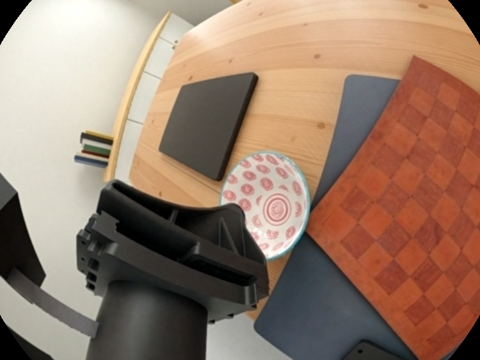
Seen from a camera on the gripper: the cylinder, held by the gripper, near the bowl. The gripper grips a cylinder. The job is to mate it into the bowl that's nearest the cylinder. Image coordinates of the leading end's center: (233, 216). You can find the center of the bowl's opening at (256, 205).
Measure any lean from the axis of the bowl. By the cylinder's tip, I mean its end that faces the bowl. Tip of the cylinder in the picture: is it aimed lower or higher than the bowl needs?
higher

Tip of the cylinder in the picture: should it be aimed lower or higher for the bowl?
lower

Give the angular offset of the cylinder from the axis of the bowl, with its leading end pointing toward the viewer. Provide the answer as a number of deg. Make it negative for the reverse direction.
-13

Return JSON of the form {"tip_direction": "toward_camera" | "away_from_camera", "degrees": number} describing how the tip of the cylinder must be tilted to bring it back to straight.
{"tip_direction": "toward_camera", "degrees": 13}

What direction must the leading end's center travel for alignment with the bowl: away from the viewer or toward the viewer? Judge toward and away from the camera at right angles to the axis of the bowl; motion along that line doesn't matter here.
Toward

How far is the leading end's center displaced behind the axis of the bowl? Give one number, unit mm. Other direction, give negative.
+10.8
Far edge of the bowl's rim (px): (220, 204)
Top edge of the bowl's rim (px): (259, 154)
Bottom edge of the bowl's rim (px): (253, 258)
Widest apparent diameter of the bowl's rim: 105 px
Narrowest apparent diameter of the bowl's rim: 85 px
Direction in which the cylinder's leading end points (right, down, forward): [0.48, -0.09, 0.87]
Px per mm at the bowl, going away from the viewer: 0.7
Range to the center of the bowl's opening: 20.4 cm
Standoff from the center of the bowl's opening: 23.9 mm
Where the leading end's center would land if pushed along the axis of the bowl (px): (248, 216)
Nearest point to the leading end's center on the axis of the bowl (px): (242, 204)
